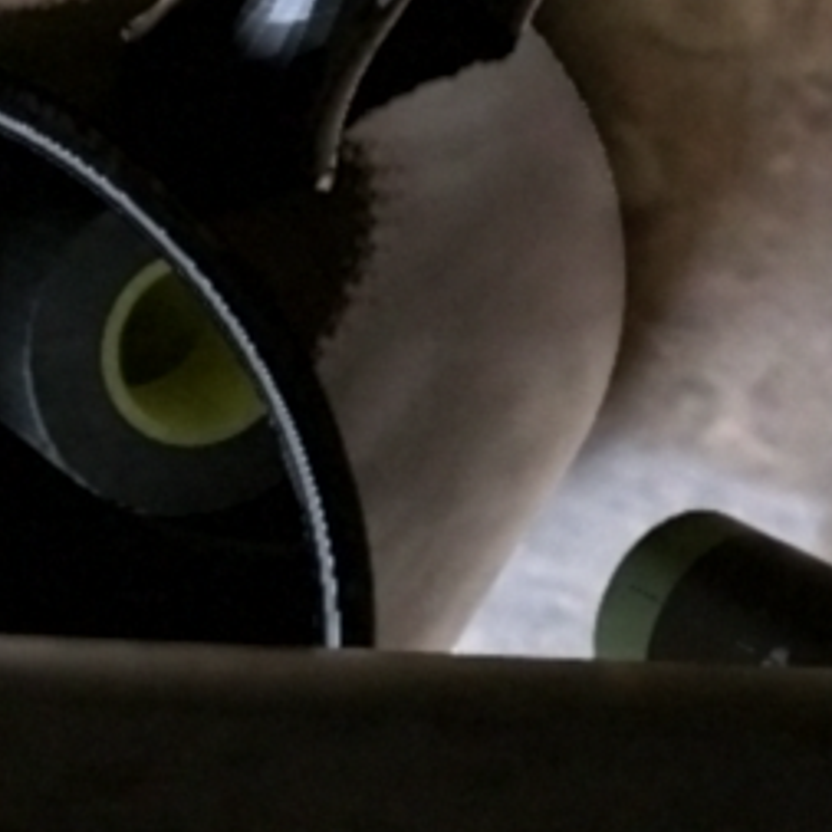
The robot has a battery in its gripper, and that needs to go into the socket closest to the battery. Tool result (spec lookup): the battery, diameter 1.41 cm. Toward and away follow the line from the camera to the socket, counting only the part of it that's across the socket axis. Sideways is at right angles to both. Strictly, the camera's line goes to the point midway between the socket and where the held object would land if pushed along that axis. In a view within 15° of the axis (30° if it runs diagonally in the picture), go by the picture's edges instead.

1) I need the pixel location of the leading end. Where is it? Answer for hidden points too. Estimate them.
(662, 604)

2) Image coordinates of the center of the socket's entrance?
(200, 346)

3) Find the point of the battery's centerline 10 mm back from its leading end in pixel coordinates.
(767, 660)

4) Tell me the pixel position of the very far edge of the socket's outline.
(268, 384)

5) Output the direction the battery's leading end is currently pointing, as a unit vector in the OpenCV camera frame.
[-0.65, -0.22, 0.73]

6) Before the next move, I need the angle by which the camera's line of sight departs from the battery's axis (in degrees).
47°

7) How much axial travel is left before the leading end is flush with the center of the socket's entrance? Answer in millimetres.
74.5 mm

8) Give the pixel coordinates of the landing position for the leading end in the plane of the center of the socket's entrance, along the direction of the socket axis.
(233, 363)

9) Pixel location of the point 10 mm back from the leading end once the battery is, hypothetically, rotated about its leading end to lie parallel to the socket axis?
(747, 652)

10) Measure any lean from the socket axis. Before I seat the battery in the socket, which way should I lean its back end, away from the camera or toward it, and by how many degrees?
Toward the camera, by 11 degrees.

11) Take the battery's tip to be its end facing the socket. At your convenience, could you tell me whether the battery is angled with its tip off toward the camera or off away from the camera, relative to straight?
Toward

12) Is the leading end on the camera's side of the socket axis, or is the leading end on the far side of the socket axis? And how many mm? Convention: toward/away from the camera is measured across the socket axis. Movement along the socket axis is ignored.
far side, 3.6 mm

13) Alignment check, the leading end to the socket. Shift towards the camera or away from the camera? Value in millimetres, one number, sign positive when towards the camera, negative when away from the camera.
3.6
